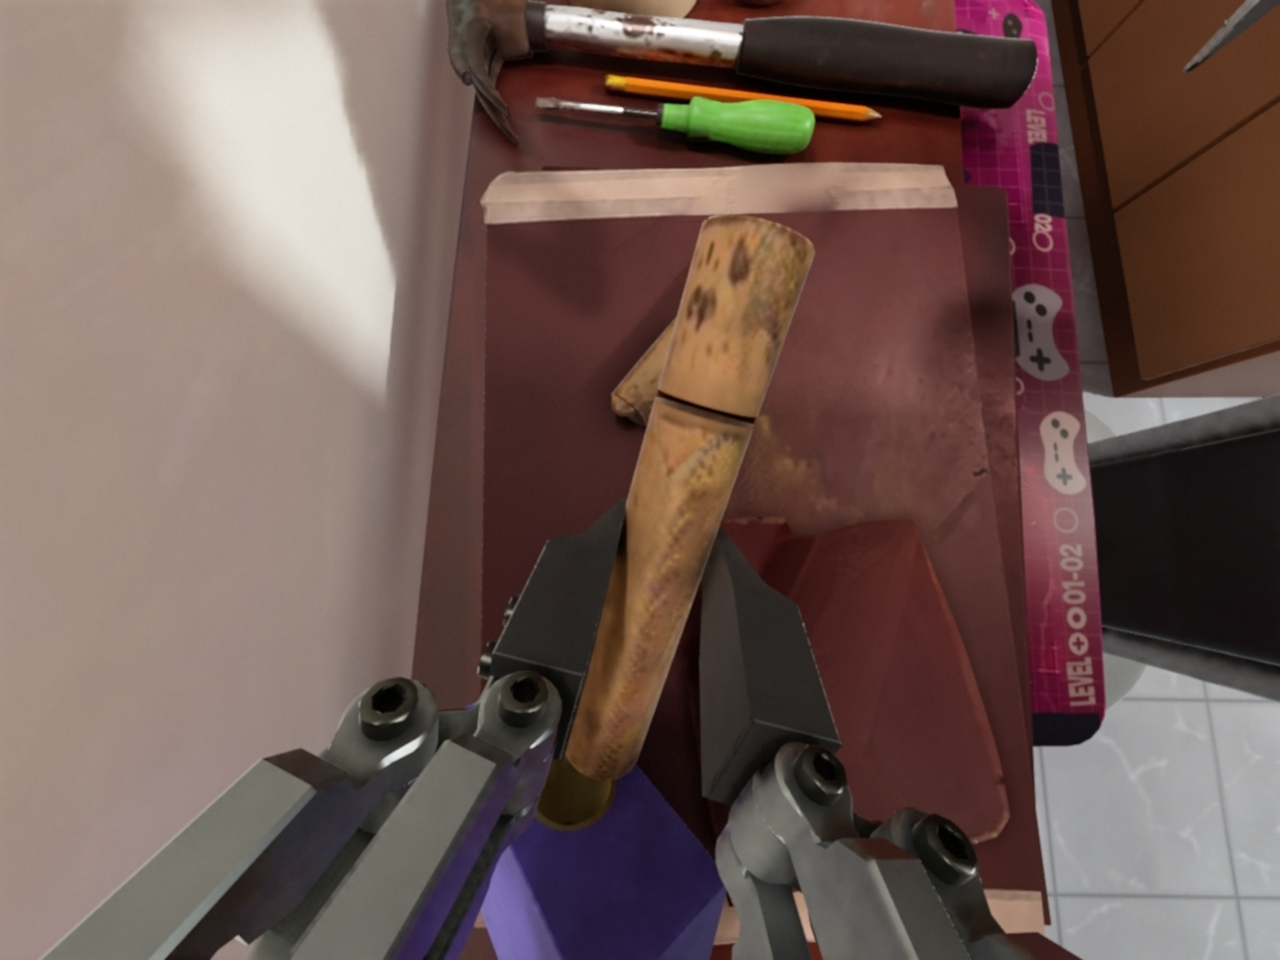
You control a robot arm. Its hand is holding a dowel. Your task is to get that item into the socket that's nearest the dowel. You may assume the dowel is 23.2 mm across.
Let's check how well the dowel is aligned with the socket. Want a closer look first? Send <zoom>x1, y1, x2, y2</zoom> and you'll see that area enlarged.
<zoom>280, 440, 790, 950</zoom>
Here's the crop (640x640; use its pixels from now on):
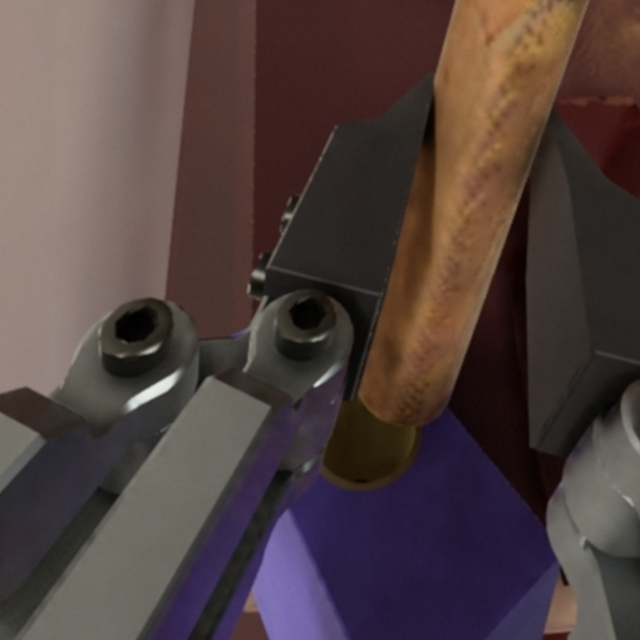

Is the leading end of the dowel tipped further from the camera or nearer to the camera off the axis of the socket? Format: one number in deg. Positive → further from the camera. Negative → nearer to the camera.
1

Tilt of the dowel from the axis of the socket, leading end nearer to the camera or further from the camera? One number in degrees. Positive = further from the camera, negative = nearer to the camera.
1

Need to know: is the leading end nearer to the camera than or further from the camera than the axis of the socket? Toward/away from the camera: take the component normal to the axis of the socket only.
Nearer

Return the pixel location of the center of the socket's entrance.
(365, 429)

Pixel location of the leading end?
(402, 381)

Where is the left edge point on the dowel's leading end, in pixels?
(355, 372)

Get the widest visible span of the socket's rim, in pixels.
103

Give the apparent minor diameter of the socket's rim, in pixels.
95

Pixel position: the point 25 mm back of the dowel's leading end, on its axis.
(428, 299)

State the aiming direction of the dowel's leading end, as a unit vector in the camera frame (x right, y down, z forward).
[-0.26, 0.92, 0.30]

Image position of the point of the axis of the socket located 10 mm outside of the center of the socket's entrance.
(368, 399)

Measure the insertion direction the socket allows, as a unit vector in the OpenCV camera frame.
[-0.11, 0.95, 0.29]

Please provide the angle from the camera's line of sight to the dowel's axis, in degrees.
41

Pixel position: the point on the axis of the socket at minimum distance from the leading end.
(370, 373)

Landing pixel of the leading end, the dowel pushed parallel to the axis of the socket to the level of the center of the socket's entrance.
(396, 436)
